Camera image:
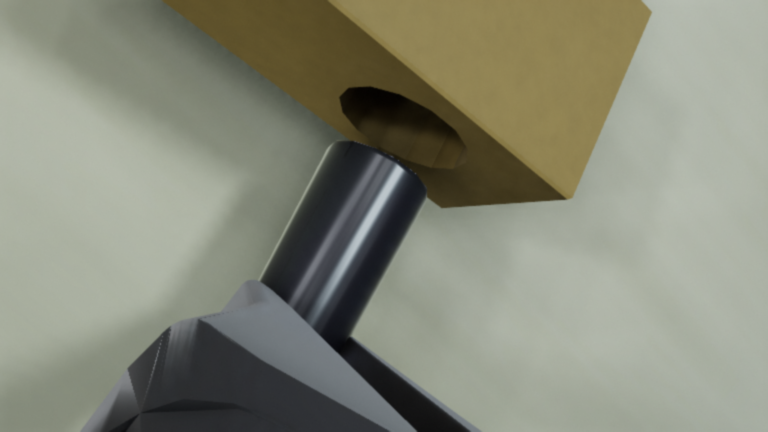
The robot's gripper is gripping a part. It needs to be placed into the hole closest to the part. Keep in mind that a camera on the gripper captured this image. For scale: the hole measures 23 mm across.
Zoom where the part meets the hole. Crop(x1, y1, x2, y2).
crop(240, 20, 560, 340)
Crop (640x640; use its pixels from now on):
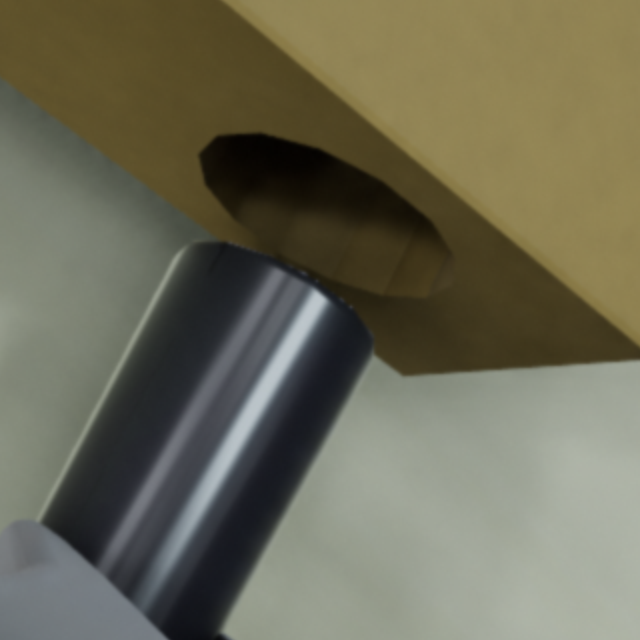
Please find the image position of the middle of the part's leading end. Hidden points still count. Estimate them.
(278,301)
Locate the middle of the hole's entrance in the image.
(325,219)
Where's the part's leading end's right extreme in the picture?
(376,354)
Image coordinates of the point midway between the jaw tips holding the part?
(77,637)
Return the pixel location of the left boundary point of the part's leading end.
(179,248)
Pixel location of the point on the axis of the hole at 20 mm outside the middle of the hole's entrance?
(214,433)
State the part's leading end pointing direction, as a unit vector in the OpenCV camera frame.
[0.45, -0.85, 0.28]
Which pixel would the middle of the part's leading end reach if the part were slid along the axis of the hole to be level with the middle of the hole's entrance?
(309,242)
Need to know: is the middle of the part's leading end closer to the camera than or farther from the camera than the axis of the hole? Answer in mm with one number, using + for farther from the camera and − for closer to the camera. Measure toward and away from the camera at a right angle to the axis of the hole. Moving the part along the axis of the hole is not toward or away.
5.8
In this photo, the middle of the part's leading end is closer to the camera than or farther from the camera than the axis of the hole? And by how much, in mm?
Farther, 5.8 mm
